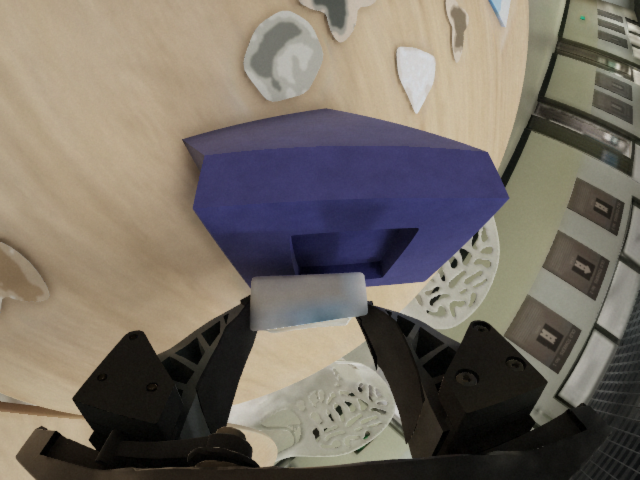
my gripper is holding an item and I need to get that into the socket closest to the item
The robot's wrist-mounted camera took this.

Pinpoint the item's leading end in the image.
x=308, y=288

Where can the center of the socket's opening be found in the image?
x=347, y=261

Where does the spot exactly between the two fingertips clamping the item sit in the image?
x=307, y=302

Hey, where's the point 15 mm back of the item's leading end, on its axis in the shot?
x=309, y=315

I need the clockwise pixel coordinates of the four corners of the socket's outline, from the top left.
x=286, y=233, x=420, y=227, x=384, y=278, x=297, y=284

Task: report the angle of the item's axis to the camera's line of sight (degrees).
78

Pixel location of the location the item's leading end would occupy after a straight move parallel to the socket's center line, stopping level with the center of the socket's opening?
x=307, y=275

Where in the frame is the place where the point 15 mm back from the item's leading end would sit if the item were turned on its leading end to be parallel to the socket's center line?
x=309, y=315

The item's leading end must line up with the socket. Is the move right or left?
right

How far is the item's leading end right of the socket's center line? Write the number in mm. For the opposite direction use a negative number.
-21.2

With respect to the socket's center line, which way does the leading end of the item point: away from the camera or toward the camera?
toward

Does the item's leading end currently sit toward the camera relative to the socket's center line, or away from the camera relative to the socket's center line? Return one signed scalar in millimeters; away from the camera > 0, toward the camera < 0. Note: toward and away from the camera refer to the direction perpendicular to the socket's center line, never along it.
16.8

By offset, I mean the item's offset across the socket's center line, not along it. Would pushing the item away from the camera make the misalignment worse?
Yes
